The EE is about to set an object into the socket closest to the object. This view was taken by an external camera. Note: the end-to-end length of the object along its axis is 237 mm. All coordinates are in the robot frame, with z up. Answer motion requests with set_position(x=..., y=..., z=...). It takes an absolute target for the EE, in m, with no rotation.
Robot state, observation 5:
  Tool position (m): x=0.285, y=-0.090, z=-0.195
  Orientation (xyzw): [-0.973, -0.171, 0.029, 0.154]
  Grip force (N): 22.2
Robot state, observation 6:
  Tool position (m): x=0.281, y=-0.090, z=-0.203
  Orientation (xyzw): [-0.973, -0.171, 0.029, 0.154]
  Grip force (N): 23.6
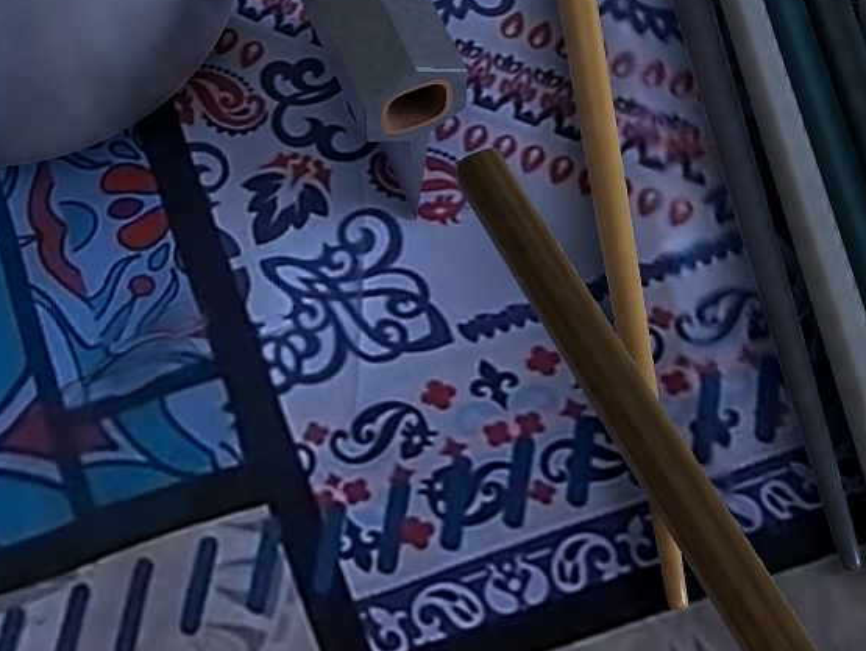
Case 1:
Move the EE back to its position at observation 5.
set_position(x=0.285, y=-0.090, z=-0.195)
